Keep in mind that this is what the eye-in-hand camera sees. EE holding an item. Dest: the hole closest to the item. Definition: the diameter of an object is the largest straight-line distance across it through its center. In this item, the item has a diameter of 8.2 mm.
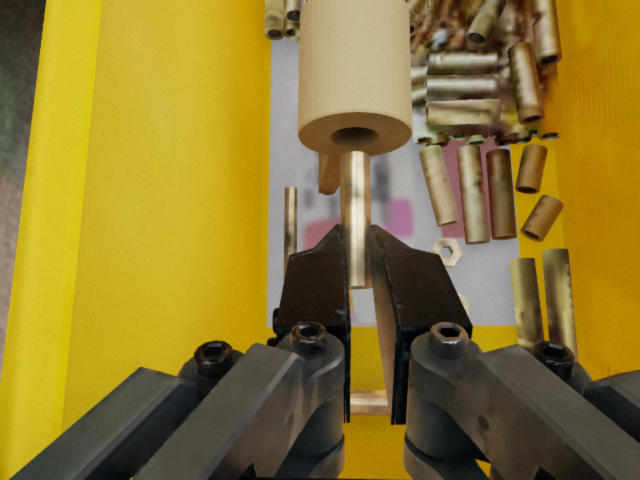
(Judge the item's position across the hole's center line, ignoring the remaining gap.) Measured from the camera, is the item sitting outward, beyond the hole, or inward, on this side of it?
Outward
